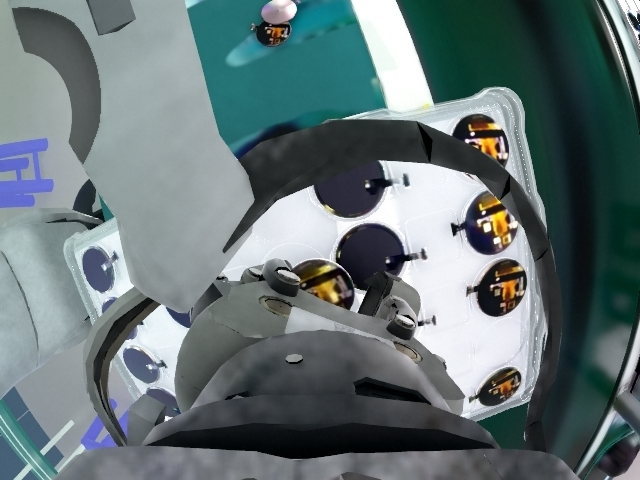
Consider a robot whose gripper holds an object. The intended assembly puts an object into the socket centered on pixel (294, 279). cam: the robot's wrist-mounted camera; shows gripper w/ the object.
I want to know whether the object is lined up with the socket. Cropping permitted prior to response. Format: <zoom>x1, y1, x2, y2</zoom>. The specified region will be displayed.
<zoom>230, 190, 430, 390</zoom>
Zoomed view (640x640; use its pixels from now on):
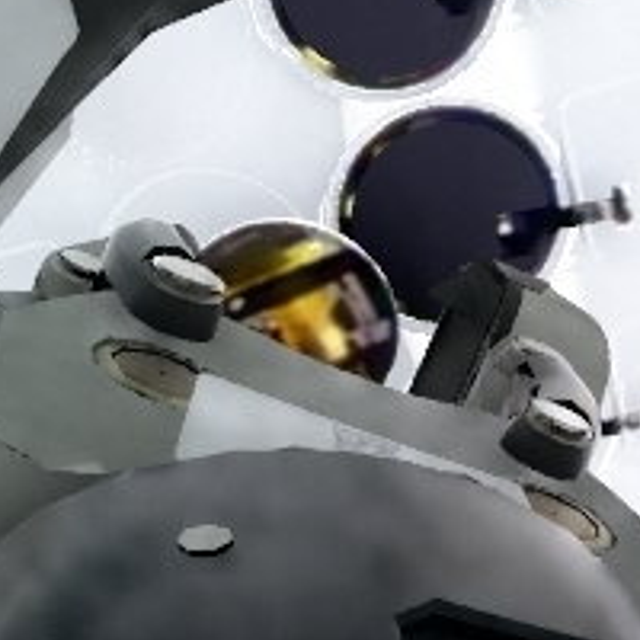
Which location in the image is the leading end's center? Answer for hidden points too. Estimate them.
(283, 327)
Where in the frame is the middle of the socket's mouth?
(206, 285)
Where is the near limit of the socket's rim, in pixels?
(243, 176)
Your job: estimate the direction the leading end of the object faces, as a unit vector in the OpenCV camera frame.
[0.11, -0.23, 0.97]
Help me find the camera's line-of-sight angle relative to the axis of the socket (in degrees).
22 degrees
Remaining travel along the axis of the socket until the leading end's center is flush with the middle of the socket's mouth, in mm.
9 mm
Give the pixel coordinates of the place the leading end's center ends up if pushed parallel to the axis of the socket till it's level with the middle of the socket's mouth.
(287, 310)
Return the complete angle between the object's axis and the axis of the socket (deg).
2 degrees
